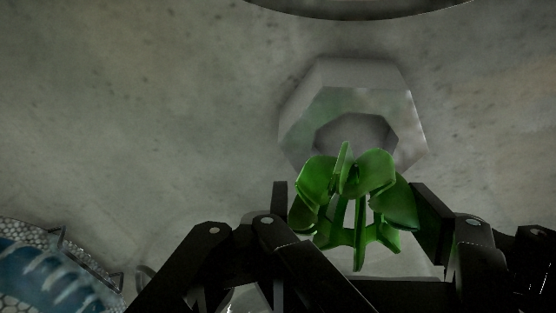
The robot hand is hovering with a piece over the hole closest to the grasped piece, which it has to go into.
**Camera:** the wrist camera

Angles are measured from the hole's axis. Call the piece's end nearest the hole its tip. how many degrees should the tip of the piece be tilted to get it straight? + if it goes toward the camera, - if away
+10°

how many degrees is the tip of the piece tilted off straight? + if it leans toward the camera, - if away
-10°

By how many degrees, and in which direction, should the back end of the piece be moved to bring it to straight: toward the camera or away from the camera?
10°, away from the camera

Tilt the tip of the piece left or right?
Left

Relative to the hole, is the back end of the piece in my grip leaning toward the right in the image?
No

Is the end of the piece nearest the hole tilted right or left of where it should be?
right

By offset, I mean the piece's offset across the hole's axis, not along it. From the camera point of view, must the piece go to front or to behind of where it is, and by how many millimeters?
To front, 2 mm

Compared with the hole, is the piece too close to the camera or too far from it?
Too far
